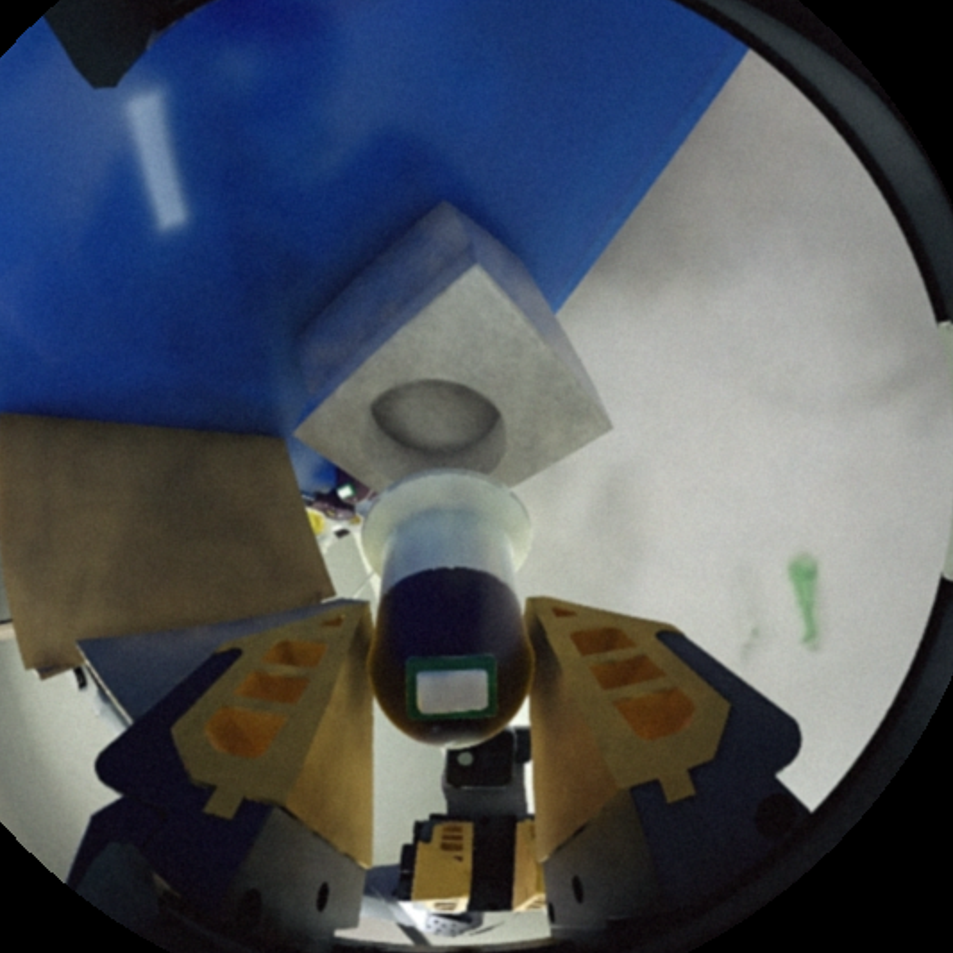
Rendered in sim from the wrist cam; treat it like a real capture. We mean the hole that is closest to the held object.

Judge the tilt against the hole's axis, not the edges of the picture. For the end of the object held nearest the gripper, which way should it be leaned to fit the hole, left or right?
left

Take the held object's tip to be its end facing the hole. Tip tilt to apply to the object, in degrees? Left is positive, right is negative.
-2°

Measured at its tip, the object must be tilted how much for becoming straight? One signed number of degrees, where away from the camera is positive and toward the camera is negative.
-16°

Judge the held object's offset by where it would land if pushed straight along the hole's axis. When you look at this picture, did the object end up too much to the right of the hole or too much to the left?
right

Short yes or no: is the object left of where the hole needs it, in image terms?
No

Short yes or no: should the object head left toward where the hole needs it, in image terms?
Yes

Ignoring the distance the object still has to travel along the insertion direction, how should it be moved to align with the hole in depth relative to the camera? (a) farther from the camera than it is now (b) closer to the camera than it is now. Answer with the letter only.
b

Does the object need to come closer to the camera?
Yes.

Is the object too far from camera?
Yes
